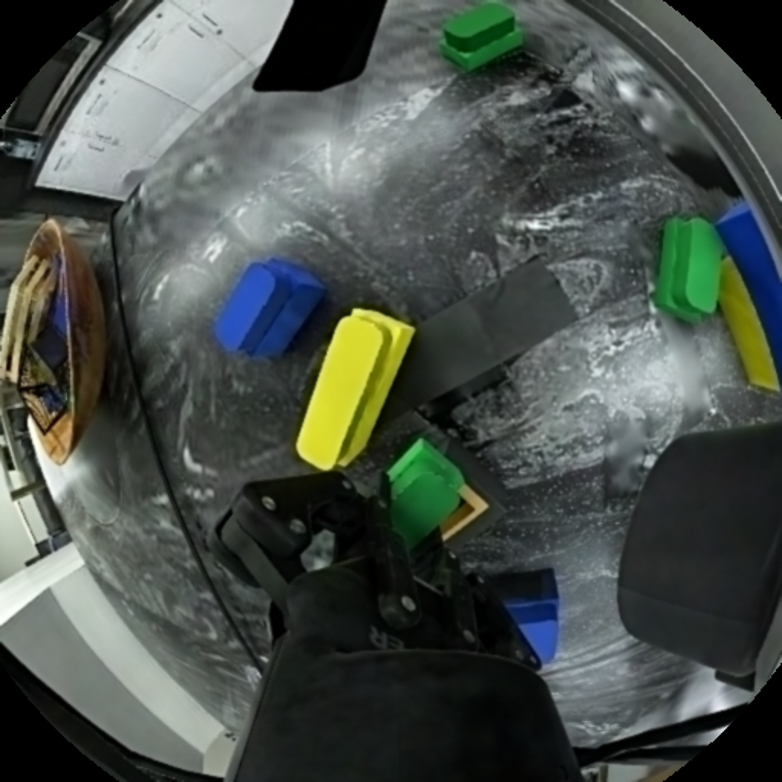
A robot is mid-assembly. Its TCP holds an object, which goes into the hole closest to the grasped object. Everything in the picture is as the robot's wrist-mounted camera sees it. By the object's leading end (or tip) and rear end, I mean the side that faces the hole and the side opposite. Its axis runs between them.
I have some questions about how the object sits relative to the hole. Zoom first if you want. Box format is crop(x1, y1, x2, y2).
crop(240, 270, 570, 600)
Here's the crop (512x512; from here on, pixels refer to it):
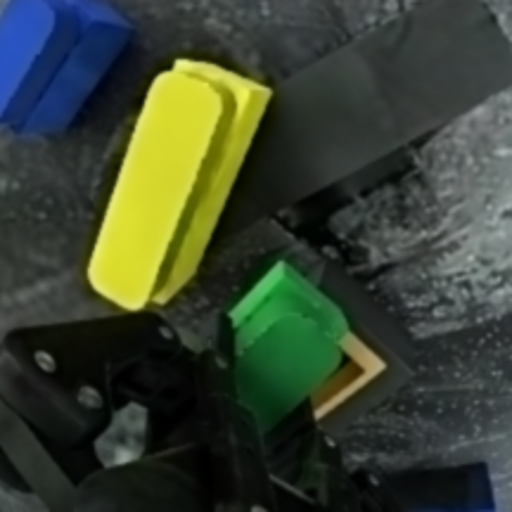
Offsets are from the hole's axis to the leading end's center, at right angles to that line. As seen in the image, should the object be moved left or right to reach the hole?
Right
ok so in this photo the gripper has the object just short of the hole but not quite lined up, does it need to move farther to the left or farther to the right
farther to the right
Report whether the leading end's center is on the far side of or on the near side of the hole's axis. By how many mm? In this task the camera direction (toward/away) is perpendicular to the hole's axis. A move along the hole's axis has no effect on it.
22.1 mm to the near side
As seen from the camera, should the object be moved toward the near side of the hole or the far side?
far
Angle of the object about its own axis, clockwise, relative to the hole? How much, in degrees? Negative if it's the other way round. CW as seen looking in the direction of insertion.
0
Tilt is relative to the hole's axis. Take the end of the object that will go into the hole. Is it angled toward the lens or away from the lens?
Away from the lens
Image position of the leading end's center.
(255, 342)
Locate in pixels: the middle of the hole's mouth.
(283, 390)
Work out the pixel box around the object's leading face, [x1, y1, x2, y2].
[171, 258, 341, 415]
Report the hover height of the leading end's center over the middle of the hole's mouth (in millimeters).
9.0
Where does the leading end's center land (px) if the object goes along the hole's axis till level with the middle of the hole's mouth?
(260, 332)
